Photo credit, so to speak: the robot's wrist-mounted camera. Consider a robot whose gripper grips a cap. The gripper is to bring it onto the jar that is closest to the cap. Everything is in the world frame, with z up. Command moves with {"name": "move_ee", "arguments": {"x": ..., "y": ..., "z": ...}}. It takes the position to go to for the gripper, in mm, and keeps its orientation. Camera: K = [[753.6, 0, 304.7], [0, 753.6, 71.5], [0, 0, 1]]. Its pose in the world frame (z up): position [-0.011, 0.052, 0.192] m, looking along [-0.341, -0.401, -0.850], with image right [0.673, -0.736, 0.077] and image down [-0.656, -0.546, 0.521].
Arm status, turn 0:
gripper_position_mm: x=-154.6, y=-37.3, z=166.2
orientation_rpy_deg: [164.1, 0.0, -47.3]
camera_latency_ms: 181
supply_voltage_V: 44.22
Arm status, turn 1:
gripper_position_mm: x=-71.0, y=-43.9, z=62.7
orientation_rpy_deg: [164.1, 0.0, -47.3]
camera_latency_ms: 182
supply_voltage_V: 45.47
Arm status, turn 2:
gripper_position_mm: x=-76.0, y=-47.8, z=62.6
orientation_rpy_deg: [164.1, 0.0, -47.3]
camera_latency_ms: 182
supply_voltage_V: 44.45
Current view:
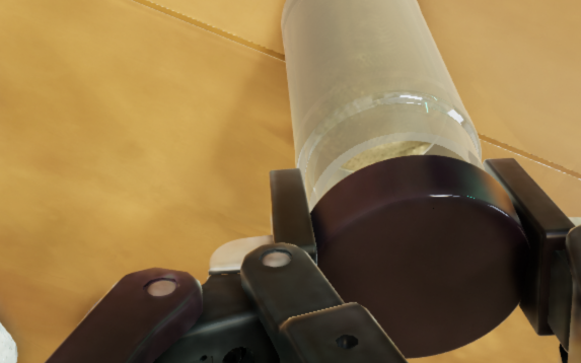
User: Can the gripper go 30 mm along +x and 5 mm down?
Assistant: {"name": "move_ee", "arguments": {"x": -46.0, "y": -47.8, "z": 57.6}}
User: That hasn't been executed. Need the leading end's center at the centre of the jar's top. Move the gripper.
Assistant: {"name": "move_ee", "arguments": {"x": -74.4, "y": -45.6, "z": 55.3}}
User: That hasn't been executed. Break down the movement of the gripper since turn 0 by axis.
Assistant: x=78.6, y=-10.5, z=-103.6
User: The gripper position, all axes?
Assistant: x=-76.0, y=-47.8, z=62.6
